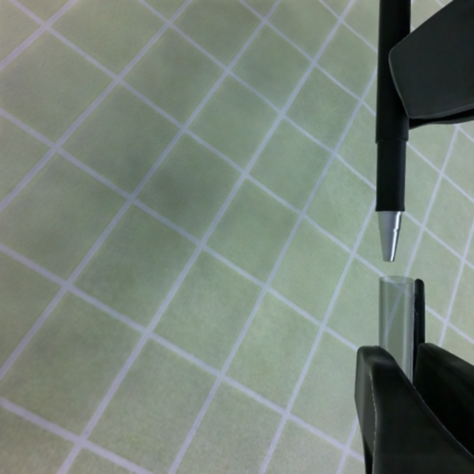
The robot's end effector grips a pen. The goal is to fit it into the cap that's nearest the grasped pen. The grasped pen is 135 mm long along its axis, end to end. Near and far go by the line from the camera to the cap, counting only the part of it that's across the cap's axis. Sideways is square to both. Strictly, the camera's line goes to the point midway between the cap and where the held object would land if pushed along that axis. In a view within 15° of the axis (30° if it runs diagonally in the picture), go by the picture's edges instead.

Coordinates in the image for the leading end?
(388, 261)
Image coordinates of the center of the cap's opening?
(396, 279)
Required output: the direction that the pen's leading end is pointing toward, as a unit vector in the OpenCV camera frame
[-0.01, 1.00, 0.03]
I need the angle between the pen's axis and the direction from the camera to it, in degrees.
85°
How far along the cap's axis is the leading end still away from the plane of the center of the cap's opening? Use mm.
5 mm
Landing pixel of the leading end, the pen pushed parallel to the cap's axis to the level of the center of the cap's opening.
(388, 276)
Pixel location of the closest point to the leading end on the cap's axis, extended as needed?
(396, 264)
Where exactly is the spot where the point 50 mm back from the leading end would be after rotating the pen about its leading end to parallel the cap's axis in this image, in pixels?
(391, 93)
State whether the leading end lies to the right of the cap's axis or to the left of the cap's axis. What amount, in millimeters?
Left, 2 mm
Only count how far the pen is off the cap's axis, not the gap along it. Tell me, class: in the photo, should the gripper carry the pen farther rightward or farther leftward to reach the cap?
It should carry it farther rightward.
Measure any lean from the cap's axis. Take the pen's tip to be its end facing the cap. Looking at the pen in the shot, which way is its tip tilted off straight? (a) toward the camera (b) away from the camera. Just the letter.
a
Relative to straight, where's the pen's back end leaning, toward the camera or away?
It's leaning away from the camera.
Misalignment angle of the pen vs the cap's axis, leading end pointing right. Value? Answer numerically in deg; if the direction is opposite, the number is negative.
-1
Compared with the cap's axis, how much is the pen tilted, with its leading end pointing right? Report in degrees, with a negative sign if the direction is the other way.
-1
